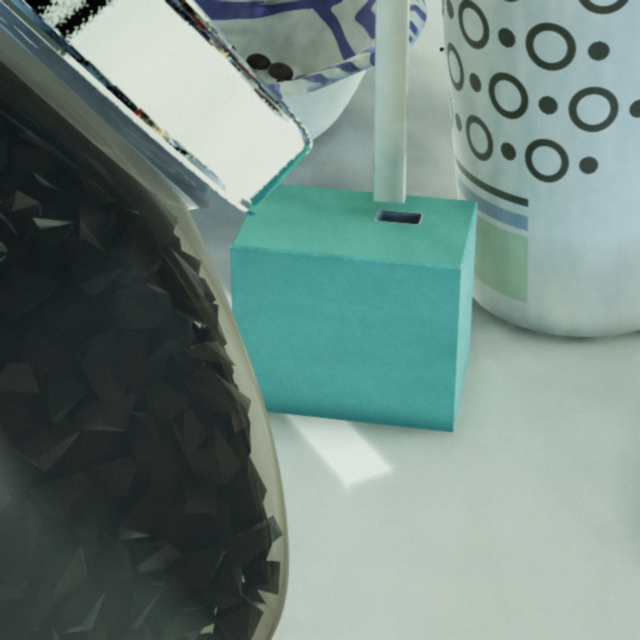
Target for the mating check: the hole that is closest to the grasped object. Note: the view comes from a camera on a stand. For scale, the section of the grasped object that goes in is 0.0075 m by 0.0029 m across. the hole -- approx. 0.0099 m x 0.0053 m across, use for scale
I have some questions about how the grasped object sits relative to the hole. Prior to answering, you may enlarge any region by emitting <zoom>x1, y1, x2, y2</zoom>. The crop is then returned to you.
<zoom>280, 80, 450, 250</zoom>
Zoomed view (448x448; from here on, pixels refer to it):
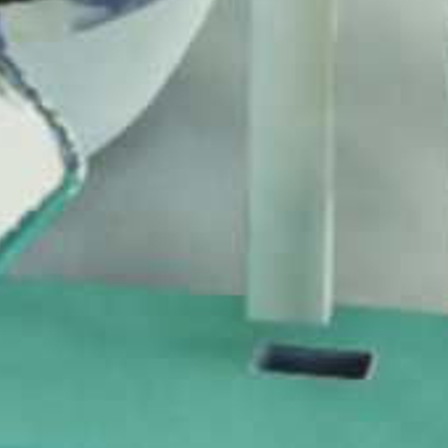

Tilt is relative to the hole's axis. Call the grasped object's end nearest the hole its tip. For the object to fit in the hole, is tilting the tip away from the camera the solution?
Yes

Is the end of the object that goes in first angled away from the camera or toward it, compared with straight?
toward

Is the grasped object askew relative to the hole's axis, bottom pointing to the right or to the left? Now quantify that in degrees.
0°
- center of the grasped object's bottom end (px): (287, 315)
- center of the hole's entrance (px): (313, 361)
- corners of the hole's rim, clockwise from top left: (263, 342), (373, 352), (364, 380), (253, 370)
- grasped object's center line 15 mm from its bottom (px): (291, 155)
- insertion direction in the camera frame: [0.00, 0.85, 0.53]
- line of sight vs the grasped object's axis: 67°
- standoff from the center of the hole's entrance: 4 mm
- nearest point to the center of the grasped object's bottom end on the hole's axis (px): (314, 320)
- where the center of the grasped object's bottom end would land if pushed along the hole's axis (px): (286, 356)
